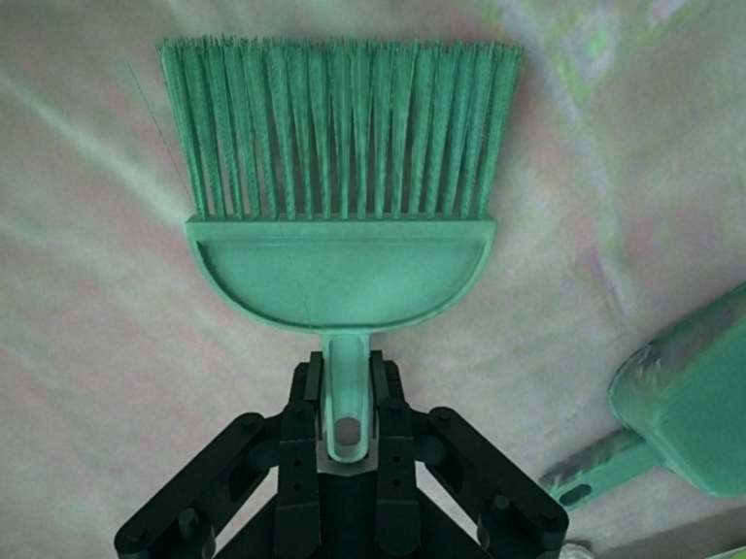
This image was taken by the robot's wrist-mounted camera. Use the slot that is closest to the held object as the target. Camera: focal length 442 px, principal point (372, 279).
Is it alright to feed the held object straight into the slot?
Not yet. Shift the held object 5.1 mm away from the viewer. Then guide it straight in.
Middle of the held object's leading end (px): (348, 457)
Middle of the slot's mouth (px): (348, 451)
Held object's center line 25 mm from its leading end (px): (347, 421)
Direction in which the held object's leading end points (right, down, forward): [-0.01, 0.90, 0.44]
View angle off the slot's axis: 42 degrees
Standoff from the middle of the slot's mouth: 1.8 mm
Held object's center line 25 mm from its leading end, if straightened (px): (346, 422)
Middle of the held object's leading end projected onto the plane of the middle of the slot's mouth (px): (348, 459)
